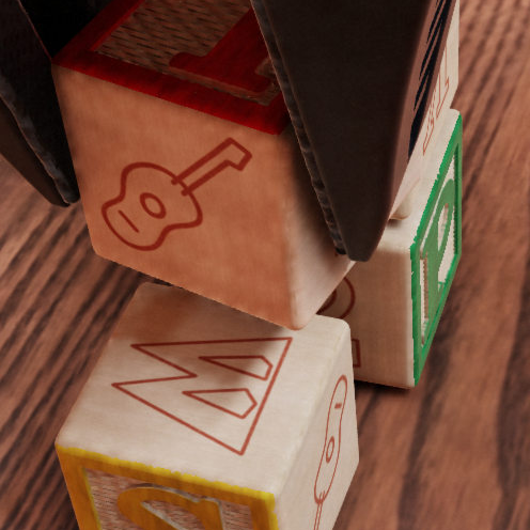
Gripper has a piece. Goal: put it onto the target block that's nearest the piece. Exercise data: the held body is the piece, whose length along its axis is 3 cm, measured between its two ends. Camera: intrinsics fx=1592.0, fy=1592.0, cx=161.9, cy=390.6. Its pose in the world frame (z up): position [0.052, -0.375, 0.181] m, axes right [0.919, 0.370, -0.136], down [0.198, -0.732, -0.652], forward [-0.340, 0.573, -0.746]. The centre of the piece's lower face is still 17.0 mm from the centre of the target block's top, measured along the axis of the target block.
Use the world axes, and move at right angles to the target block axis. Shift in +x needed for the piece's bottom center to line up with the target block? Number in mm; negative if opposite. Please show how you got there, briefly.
Move right ≈ -9.8 mm, along [0.90, 0.44, 0.00]
Move away from the camera ≈ -9.4 mm, along [-0.44, 0.90, 0.00]
x: -9.8 × 0.9 + -9.4 × -0.44 = -4.7 mm
Answer: -4.7
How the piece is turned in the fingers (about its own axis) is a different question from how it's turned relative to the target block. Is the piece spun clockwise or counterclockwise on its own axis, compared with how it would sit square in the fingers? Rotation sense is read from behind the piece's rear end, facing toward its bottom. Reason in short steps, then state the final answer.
Across its bottom, its midline runs from [158, 182] to [366, 255]
Square in the fingers, that would run from [147, 197] to [376, 238]
So it's rolled about 12° clockwise
Answer: clockwise
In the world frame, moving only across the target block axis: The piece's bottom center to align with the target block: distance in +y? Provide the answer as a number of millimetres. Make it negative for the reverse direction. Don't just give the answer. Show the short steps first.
Move right ≈ -9.8 mm, along [0.90, 0.44, 0.00]
Move away from the camera ≈ -9.4 mm, along [-0.44, 0.90, 0.00]
y: -9.8 × 0.44 + -9.4 × 0.9 = -12.8 mm
Answer: -12.8
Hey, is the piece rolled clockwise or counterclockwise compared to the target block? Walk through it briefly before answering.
Across its bottom, its midline runs from [158, 182] to [366, 255]
Matched to the target block, that would run from [146, 198] to [377, 237]
So it's rolled about 12° clockwise
Answer: clockwise
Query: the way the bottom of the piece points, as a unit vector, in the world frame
[0.00, 0.01, -1.00]
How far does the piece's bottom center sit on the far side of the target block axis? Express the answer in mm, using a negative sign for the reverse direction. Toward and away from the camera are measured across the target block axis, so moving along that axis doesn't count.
9.4
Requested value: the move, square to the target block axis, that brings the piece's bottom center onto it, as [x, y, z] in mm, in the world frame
[-4.6, -12.8, 0.0]
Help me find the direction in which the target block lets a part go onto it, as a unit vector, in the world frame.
[0.00, 0.00, -1.00]
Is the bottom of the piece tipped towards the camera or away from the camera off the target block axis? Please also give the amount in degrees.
0°
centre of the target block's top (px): [203, 378]
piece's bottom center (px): [258, 217]
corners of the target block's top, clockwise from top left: [139, 275], [352, 316], [275, 495], [48, 442]
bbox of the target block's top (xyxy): [48, 275, 352, 495]
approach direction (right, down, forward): [0.14, 0.65, 0.75]
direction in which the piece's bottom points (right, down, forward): [0.14, 0.65, 0.75]
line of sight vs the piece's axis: 47°
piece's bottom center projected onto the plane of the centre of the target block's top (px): [270, 313]
